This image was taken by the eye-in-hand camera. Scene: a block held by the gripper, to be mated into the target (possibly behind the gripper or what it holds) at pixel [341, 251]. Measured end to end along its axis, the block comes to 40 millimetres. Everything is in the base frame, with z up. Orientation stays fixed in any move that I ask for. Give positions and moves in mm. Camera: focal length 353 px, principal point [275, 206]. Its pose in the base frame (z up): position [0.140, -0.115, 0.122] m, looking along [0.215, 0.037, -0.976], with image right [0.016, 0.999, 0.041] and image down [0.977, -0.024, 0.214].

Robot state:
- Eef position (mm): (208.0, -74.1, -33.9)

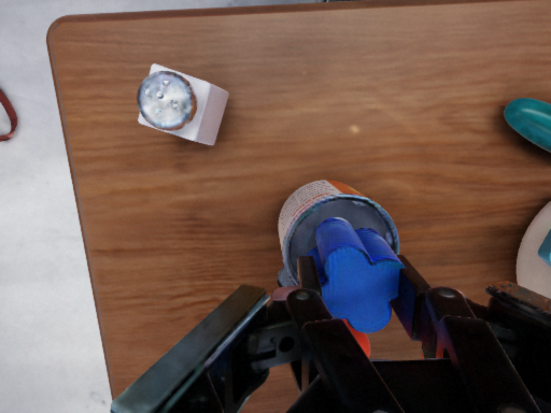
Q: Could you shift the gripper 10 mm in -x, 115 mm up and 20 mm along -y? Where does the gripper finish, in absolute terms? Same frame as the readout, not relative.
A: (198.0, -94.1, 81.1)
